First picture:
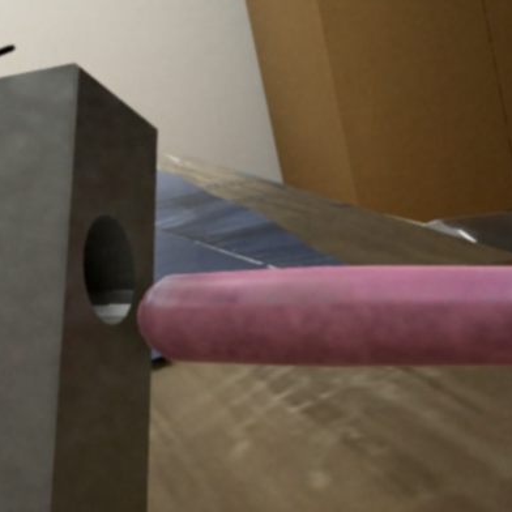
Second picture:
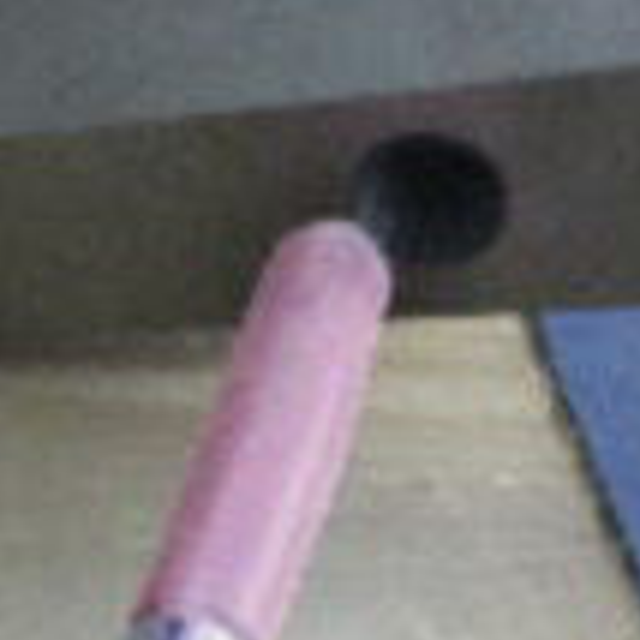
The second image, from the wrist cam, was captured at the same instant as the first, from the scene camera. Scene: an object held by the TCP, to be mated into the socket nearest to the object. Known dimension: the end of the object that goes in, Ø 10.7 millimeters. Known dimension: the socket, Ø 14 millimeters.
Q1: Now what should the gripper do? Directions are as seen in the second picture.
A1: Move the object 6.0 mm to the right and 2.7 mm toward the viewer. Then push it straight in.
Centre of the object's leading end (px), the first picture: [145, 318]
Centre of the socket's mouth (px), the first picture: [109, 269]
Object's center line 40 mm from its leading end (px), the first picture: [493, 315]
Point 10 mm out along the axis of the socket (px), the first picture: [180, 264]
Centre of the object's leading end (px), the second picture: [340, 245]
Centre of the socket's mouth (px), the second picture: [427, 202]
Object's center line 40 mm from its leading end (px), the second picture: [207, 607]
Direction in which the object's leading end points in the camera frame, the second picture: [0.29, -0.78, 0.55]
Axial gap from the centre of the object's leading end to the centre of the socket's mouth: 5.4 mm
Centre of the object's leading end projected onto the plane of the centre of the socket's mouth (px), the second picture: [353, 206]
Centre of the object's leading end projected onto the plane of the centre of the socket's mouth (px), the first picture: [106, 319]

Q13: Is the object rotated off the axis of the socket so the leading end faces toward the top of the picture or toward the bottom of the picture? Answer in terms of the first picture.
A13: Up
